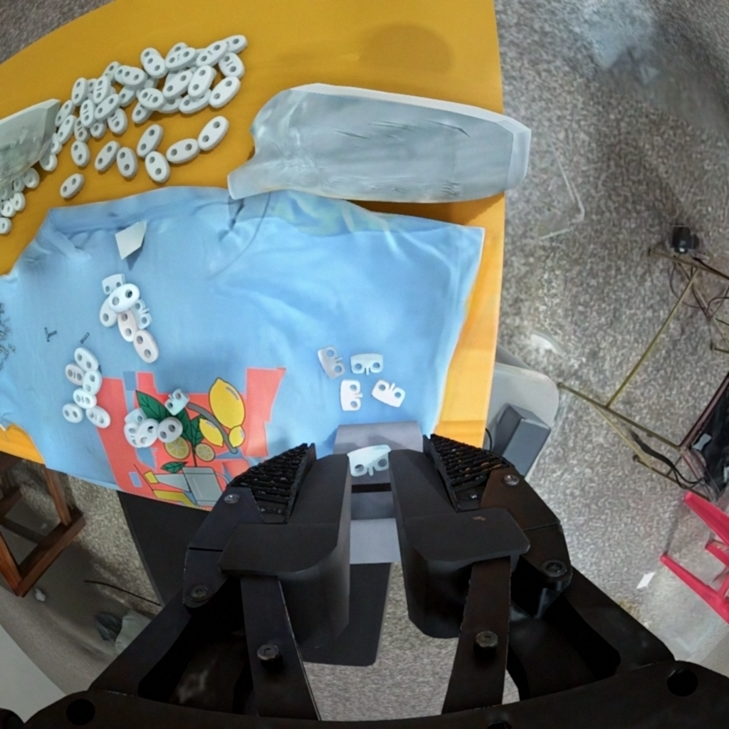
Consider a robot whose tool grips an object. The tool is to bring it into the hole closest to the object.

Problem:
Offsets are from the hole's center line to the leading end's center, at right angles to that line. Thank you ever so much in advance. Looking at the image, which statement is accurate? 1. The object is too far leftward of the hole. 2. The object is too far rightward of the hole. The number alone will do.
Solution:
2
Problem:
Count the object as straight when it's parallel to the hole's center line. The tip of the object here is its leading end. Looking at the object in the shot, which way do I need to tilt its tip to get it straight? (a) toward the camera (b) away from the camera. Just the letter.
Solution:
a
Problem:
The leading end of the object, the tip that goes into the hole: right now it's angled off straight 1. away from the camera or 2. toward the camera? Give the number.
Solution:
1
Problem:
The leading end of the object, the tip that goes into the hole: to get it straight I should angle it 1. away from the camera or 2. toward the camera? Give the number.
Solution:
2
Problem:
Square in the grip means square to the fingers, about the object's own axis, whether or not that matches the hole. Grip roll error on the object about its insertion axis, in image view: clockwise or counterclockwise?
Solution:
counterclockwise
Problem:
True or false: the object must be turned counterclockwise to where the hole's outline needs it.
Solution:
False
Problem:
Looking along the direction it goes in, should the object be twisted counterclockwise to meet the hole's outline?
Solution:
No.
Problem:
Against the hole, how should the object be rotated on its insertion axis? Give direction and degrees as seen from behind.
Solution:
Clockwise 17.3°
